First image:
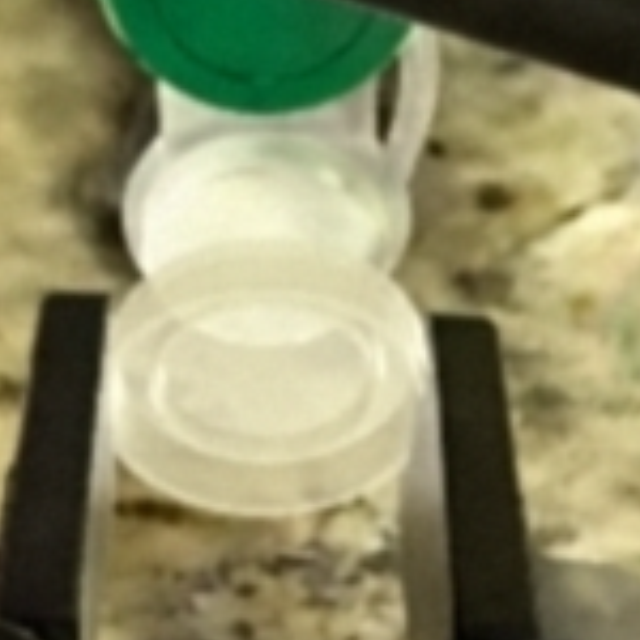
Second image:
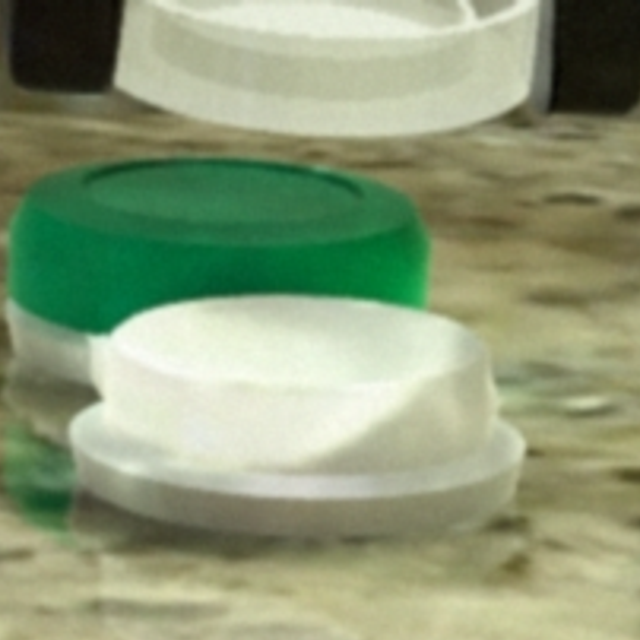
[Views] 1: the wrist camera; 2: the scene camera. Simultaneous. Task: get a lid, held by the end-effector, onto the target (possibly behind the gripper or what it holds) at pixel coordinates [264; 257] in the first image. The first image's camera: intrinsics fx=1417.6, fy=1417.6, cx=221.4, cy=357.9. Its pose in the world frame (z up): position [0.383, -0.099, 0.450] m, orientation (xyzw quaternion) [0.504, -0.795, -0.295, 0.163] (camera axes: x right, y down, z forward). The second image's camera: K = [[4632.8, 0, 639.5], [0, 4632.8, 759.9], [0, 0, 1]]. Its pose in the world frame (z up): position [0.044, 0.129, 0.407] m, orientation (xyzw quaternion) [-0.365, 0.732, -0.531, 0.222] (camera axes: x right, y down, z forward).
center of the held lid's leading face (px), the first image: (266, 357)
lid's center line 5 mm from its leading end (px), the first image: (265, 395)
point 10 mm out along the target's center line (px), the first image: (263, 313)
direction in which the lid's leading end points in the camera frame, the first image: [0.04, -0.72, 0.70]
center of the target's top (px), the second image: (300, 338)
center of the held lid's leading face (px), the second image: (313, 63)
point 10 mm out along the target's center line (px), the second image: (306, 199)
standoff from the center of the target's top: 19.3 mm
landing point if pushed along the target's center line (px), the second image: (302, 332)
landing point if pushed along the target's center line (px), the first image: (268, 245)
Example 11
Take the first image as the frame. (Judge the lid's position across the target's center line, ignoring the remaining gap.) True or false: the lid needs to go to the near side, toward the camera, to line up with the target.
False
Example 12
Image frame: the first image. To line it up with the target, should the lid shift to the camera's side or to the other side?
the other side
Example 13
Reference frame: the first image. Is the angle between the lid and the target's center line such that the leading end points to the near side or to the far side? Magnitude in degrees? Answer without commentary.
near side, 6 degrees
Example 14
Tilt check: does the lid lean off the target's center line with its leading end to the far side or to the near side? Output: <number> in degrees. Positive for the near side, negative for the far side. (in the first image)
6
